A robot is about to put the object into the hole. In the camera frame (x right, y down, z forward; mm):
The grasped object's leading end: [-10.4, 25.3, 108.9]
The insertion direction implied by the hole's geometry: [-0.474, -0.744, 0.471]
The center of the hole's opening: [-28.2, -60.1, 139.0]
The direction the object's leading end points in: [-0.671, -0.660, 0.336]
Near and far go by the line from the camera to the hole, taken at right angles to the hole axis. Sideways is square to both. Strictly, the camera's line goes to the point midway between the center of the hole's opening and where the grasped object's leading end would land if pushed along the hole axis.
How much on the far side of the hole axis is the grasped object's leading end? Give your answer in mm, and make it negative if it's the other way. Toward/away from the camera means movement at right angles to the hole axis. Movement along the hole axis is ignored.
14.2

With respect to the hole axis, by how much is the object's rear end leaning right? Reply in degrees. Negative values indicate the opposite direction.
12.8

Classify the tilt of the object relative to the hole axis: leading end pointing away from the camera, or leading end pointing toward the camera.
Toward

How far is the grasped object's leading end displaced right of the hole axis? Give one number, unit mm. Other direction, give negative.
-29.9
